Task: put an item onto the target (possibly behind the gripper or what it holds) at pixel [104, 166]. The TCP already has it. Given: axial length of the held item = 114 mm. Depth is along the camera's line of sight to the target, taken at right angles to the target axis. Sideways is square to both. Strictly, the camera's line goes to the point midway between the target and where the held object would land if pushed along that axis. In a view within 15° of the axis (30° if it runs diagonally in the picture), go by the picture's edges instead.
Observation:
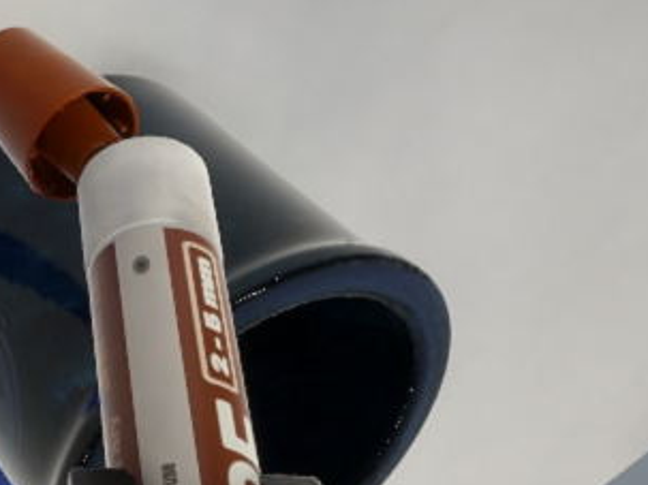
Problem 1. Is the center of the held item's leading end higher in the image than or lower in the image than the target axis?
Higher

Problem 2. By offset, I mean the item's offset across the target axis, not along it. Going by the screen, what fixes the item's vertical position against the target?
Bring it lower

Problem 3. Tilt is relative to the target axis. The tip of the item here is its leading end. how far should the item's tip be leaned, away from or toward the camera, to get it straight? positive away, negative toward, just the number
-12°
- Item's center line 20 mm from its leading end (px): (157, 291)
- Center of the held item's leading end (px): (142, 184)
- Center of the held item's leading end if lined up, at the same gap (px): (130, 191)
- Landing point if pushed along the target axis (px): (115, 159)
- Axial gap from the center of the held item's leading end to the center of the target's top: 6.8 mm
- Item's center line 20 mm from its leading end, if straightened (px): (227, 265)

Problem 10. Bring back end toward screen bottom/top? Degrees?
Toward screen top, 25°

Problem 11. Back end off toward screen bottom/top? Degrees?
Toward screen bottom, 25°

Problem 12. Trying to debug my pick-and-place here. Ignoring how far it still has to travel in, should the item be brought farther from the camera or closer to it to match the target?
Closer
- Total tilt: 28°
